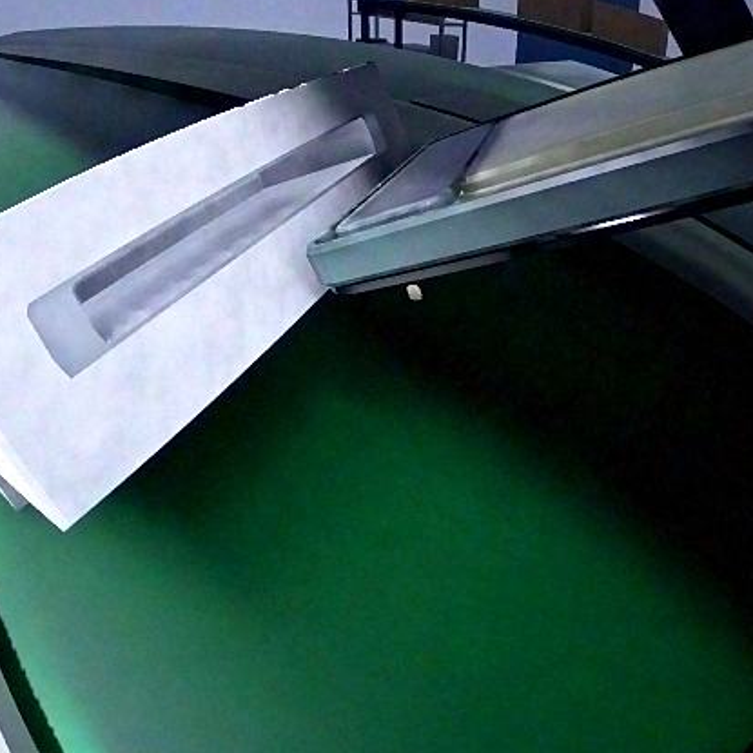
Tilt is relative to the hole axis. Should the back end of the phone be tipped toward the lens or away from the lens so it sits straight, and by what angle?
Toward the lens, 4°
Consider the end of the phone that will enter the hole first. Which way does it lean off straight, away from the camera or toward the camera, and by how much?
Toward the camera, 4°
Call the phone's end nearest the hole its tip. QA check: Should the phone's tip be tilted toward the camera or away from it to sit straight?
The tip should be tilted 4° away from the camera.
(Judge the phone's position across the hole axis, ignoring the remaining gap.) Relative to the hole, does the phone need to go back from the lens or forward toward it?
Forward toward the lens, 31 mm.
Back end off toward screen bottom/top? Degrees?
Toward screen top, 4°
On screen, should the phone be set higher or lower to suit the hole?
higher
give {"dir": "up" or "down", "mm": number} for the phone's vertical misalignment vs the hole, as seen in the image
{"dir": "down", "mm": 6}
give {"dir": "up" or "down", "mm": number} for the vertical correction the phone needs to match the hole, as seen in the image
{"dir": "up", "mm": 6}
